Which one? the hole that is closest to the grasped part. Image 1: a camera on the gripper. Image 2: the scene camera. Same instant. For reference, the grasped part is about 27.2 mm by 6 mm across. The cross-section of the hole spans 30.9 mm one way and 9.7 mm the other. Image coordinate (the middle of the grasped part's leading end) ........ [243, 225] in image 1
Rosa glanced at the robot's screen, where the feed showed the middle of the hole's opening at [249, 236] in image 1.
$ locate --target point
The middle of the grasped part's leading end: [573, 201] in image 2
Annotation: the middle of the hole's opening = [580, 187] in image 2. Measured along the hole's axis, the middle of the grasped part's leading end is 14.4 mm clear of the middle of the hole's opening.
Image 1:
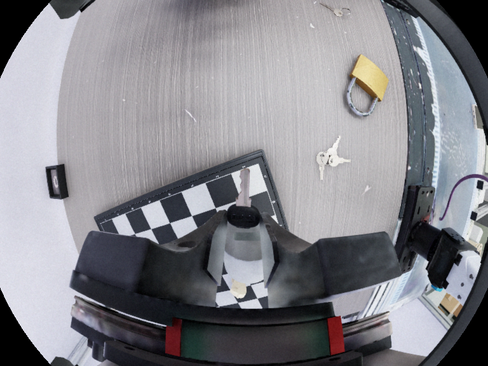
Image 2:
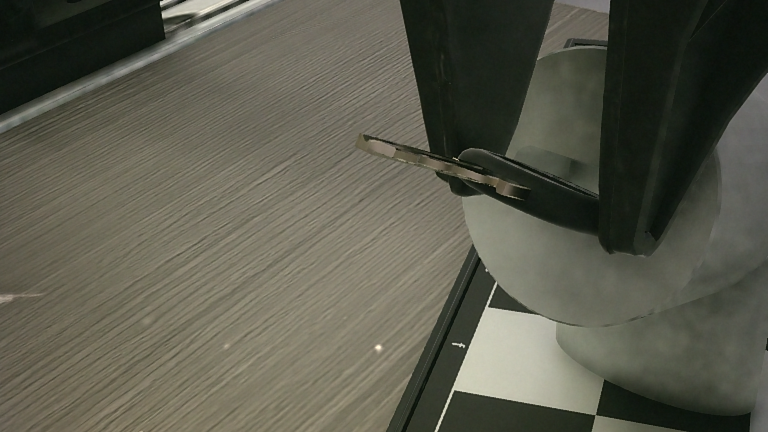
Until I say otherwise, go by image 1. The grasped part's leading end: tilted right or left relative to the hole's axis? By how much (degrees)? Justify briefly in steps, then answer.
Leading end at [243, 225]
50 mm back along its center line: [243, 185]
If it were straight, that would be at [243, 177]
The difference has a component of 1.0 px right
At about 1.5 px/mm, that's 1.0 / 1.5 = 0.7 mm
Its tail end leans asin(0.7 / 50) = 1° that way, so its leading end points left
So: 1° left

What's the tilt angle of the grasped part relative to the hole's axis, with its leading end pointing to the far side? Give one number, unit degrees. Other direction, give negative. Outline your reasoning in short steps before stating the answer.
If it were straight, the grasped part would be seen about 41° from end-on
It's seen about 32° from end-on
Its tail end leans 41 - 32 = 9° to the near side, so its leading end points to the far side
So: +9

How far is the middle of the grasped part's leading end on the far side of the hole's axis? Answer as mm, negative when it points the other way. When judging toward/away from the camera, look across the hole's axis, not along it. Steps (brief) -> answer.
Image 1: leading end at [243, 225], hole at [249, 236]
Image 2: leading end at [573, 201], hole at [580, 187]
Let g be the gap along the axis, d the offset away from image 1's camera, and s the offset to the right in image 1
s ≈ -5.8 mm
In image 1 it looks 8.9 mm out along the axis: 0.61 g + 0.79 d + 0.02 s = 8.9
In image 2 it looks 2.4 mm across the axis (down is positive): 0.93 d - 0.37 s = 2.4
Solving: g = 14.4 mm, d = 0.3 mm
So: +0.3

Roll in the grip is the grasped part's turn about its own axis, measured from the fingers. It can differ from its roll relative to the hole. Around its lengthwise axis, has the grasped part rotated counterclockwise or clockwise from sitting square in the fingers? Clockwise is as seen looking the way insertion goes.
clockwise

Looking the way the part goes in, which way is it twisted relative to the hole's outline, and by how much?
Clockwise, 5°

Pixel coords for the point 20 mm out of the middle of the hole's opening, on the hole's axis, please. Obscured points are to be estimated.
[250, 221]

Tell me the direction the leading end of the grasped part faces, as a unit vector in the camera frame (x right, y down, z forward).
[-0.01, 0.71, 0.70]

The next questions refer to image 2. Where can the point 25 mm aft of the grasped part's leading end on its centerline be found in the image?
[510, 184]

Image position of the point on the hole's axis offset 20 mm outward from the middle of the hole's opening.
[531, 191]

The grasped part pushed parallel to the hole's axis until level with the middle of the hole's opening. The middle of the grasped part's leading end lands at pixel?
[607, 198]

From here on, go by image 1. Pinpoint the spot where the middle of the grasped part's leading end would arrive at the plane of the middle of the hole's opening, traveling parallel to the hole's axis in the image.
[243, 236]
